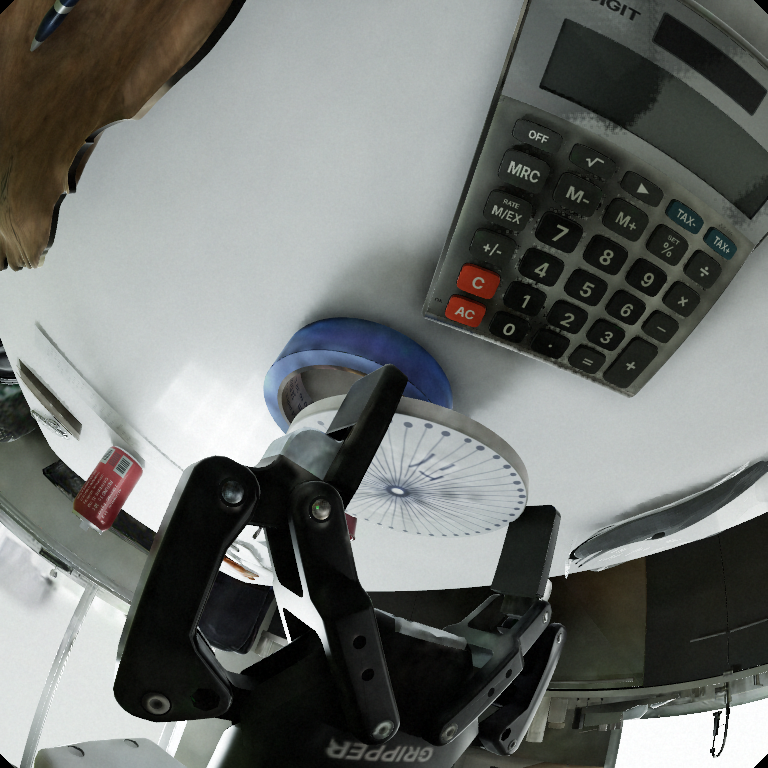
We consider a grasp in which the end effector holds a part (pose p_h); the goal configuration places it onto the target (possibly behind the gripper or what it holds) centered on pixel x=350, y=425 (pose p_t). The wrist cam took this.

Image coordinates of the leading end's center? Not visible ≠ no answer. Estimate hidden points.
(404, 474)
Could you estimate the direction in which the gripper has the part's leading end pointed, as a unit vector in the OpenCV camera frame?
[0.27, -0.71, 0.65]
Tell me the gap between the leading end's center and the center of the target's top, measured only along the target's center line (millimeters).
27
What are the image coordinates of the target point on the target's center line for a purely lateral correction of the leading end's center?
(331, 469)
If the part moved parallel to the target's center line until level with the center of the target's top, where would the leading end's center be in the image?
(418, 425)
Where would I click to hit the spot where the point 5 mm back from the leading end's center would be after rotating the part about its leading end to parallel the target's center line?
(402, 484)
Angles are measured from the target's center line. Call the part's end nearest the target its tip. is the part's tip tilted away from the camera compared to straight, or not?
no
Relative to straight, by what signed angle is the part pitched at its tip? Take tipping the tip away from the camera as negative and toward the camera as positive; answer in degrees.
+2.1°
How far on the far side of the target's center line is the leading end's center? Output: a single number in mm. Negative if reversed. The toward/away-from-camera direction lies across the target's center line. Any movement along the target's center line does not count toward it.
-18
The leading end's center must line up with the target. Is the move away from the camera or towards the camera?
Away
